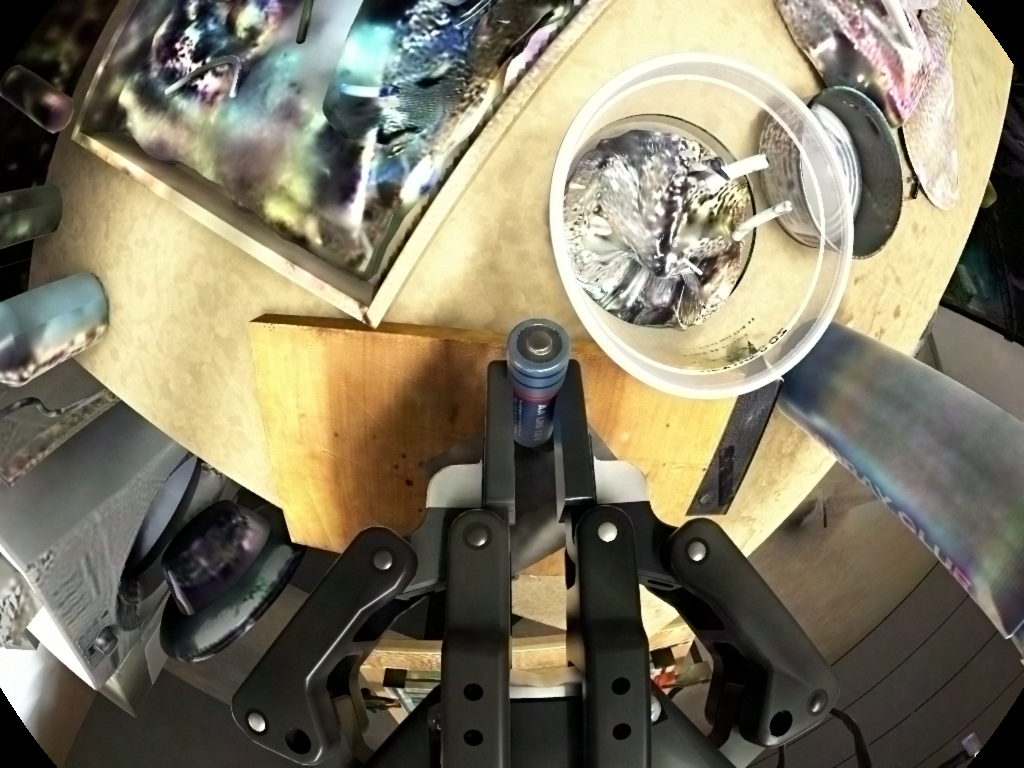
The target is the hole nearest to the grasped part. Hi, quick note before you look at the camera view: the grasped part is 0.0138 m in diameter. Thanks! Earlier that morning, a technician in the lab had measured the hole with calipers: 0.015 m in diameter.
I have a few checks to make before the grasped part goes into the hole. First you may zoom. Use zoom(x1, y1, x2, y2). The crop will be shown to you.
zoom(410, 300, 610, 500)
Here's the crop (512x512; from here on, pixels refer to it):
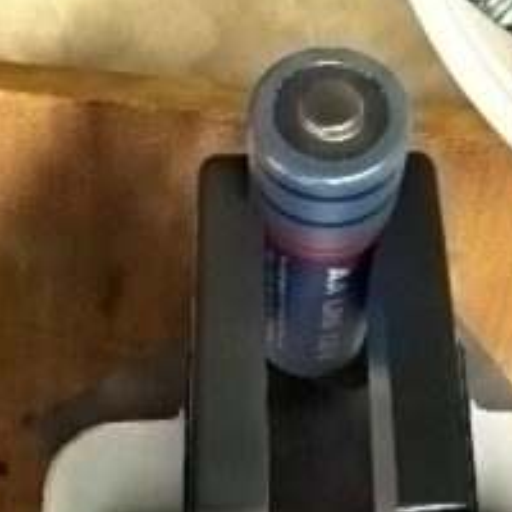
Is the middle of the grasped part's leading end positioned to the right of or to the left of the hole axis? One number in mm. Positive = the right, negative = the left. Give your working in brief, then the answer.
Leading end at (309, 325), hole at (348, 337)
Gap along the axis ≈ 2.4 mm
Pushed straight in, it lands at (313, 336)
Its miss has a component of 33.2 px to the left
Scale that way ≈ 7.93 px/mm
Offset = 33.2 / 7.93 = 4.2 mm
Answer: -4.2
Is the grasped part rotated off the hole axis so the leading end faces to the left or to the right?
left
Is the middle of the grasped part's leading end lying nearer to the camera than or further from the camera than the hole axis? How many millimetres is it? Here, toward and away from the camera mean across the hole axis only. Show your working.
Leading end at (309, 325), hole at (348, 337)
Gap along the axis ≈ 2.4 mm
Pushed straight in, it lands at (313, 336)
Its miss has a component of 11.7 px further from the camera
Scale that way ≈ 6.59 px/mm
Offset = 11.7 / 6.59 = 1.8 mm
Answer: further, 1.8 mm
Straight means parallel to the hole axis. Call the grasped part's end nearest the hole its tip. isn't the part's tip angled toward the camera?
no
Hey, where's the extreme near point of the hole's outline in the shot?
(363, 387)
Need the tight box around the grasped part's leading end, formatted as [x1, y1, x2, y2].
[254, 275, 365, 378]
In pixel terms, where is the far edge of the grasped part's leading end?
(297, 276)
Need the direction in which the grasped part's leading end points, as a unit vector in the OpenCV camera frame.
[0.01, 0.46, 0.89]
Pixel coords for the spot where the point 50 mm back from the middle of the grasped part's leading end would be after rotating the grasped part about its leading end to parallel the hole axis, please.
(212, 21)
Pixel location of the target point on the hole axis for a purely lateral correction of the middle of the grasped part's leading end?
(345, 327)
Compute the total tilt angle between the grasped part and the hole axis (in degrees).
17 deg
